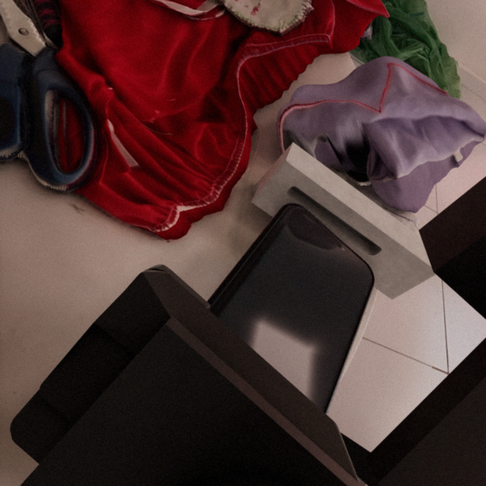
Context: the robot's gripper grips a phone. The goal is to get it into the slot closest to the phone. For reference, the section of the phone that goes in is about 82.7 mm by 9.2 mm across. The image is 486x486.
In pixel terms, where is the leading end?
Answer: (332, 236)
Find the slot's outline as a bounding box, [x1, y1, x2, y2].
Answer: [284, 184, 383, 257]
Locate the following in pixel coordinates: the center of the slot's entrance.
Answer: (334, 222)
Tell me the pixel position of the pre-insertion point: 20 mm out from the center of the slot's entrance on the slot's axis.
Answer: (332, 239)
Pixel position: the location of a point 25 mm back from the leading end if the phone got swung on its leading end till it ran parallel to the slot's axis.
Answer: (329, 259)
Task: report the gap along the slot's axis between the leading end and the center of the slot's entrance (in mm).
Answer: 14.6
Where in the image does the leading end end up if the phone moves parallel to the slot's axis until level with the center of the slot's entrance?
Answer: (334, 224)
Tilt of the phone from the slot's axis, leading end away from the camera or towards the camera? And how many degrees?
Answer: 0.2 degrees towards
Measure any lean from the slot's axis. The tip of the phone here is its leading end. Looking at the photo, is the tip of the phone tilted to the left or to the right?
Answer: To the right.
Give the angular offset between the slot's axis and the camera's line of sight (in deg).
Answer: 36.1
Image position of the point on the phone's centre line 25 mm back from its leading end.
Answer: (321, 257)
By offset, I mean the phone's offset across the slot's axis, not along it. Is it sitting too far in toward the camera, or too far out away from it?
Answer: Too far out away from it
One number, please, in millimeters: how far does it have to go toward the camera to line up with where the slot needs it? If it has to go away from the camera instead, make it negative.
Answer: +1.5 mm
